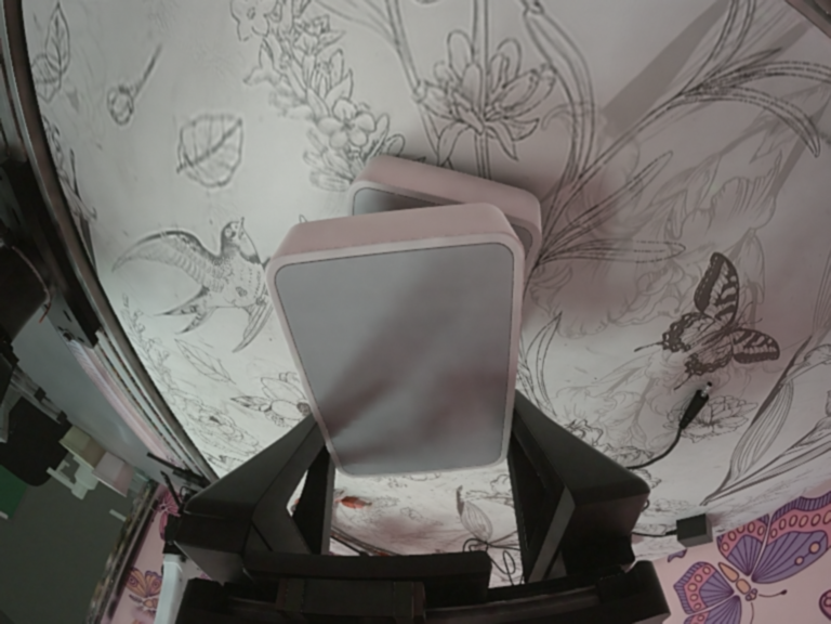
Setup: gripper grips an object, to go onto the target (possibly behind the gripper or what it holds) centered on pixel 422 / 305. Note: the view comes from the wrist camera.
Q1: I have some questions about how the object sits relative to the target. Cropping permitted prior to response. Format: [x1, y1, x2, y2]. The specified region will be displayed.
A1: [170, 40, 660, 530]
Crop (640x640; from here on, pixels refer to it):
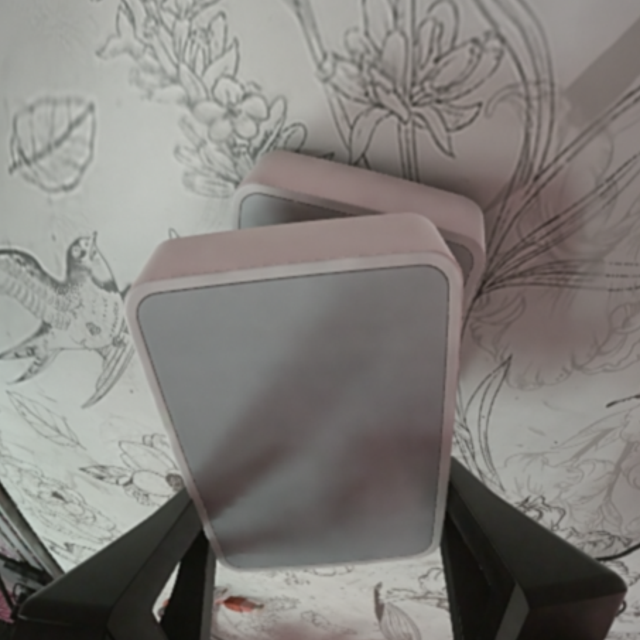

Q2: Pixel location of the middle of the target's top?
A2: (329, 347)

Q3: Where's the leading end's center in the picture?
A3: (311, 396)

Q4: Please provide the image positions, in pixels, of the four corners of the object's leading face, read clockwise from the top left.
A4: (143, 240), (437, 208), (427, 501), (229, 517)

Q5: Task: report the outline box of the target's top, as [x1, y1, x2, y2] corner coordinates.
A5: [222, 175, 496, 461]

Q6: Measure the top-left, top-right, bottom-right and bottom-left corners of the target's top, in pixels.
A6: (230, 175), (496, 244), (395, 461), (222, 413)

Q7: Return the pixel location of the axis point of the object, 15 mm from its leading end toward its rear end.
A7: (312, 435)

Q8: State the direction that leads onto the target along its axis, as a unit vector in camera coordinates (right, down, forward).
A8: [0.22, -0.70, 0.68]

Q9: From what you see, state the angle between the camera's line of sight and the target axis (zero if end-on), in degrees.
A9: 46

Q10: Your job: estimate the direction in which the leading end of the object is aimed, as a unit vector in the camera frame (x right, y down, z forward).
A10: [-0.03, -0.57, 0.82]

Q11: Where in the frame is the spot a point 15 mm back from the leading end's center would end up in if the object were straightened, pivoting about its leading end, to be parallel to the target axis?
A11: (297, 441)

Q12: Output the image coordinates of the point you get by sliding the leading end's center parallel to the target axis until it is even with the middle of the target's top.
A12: (329, 336)

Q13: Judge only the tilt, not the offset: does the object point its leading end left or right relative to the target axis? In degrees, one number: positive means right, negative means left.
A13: -12

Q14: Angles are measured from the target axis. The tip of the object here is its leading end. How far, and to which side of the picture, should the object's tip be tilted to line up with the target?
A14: 12° to the right

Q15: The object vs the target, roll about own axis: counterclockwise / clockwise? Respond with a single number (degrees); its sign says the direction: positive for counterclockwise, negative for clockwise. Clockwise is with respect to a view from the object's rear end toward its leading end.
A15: 15

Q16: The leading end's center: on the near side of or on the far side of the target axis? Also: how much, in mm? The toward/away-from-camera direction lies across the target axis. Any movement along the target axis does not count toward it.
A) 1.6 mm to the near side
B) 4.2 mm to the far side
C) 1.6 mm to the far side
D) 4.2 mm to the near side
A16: D

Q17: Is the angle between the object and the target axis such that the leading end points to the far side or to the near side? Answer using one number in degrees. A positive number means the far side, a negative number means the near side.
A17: 14

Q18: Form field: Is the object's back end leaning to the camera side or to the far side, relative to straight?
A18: The back end leans 14° to the camera side.
